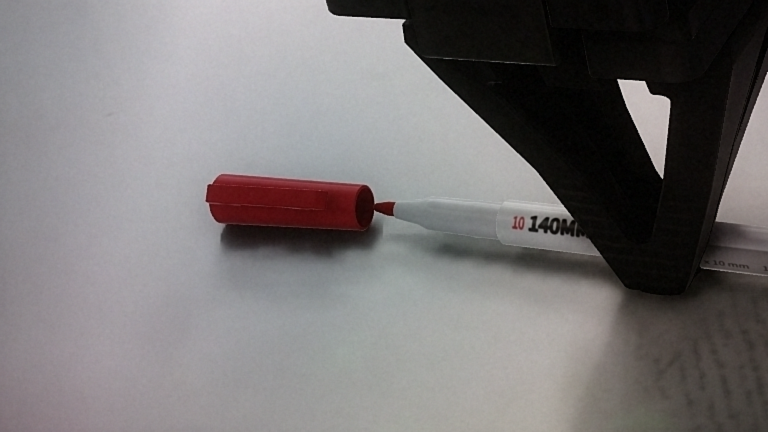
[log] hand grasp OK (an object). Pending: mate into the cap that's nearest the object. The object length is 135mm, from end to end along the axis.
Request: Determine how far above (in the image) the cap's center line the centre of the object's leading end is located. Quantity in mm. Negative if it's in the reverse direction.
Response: +0.3
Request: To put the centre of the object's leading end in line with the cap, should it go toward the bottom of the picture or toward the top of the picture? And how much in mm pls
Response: Down, 0.3 mm
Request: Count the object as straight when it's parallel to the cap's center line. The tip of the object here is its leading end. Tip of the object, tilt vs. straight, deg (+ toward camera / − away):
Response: -4.9°
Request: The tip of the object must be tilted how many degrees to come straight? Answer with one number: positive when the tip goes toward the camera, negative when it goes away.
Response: +4.9°
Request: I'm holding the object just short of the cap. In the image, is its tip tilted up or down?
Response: Up
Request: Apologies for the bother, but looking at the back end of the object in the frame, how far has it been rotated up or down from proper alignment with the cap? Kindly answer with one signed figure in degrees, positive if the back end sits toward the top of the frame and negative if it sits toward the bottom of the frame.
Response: -2.4°
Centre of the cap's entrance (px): (364, 207)
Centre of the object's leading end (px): (374, 206)
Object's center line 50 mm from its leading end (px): (566, 228)
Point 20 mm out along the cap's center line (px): (441, 212)
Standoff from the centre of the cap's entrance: 2.6 mm
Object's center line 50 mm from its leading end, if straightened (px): (574, 219)
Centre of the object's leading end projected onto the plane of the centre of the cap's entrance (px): (364, 206)
